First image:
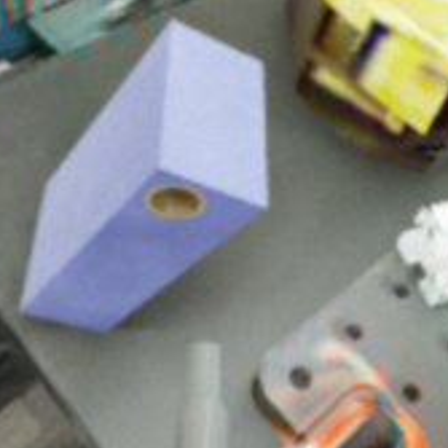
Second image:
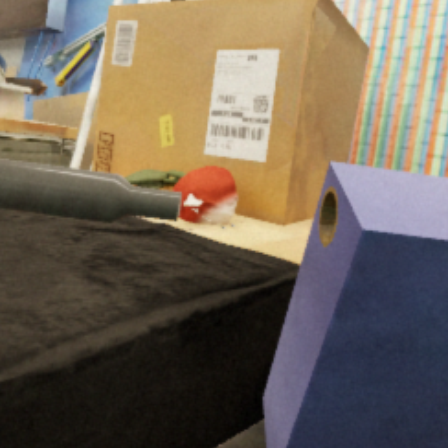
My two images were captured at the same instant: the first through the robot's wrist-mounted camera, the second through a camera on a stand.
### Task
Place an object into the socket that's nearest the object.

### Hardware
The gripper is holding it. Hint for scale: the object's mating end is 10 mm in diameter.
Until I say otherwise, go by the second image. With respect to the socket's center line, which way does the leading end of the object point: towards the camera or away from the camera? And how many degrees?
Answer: 1° towards

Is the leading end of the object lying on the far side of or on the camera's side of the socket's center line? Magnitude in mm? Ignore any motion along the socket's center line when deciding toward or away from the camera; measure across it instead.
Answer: 7.9 mm to the camera's side

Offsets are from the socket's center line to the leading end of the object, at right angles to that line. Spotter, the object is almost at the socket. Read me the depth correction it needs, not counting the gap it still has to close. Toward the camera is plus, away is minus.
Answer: -7.9 mm
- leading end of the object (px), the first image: (205, 347)
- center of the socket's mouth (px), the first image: (175, 202)
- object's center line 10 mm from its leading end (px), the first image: (202, 397)
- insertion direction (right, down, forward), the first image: [0.01, -0.80, 0.59]
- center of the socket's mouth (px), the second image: (327, 216)
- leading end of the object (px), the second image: (179, 206)
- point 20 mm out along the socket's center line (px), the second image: (243, 205)
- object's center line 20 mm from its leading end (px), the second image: (81, 194)
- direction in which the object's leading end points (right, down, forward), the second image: [0.99, 0.14, 0.06]
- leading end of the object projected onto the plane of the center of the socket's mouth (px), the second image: (338, 227)
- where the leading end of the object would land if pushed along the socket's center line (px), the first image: (209, 207)
